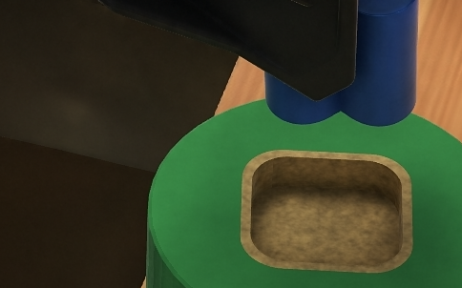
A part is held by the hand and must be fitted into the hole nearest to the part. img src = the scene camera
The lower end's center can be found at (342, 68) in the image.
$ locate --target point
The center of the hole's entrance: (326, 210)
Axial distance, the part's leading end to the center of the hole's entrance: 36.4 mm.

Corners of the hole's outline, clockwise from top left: (253, 154), (401, 162), (403, 267), (248, 259)
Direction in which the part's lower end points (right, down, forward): [0.02, 0.63, 0.78]
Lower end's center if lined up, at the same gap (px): (335, 100)
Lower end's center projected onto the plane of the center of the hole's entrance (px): (332, 178)
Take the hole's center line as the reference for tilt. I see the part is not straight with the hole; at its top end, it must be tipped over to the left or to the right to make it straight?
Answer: It must be tipped to the right.
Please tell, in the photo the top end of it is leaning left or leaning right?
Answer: left
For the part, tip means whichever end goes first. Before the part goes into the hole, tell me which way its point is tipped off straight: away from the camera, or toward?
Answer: Away
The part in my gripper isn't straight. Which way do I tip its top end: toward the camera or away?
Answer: Away from the camera.
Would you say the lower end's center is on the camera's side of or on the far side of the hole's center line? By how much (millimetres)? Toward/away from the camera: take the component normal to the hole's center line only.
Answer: 11 mm to the far side
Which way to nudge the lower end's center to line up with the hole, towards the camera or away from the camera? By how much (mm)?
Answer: 11 mm towards
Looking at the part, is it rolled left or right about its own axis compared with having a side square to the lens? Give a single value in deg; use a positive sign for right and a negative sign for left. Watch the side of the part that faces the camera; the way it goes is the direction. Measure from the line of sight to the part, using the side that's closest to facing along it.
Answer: -3
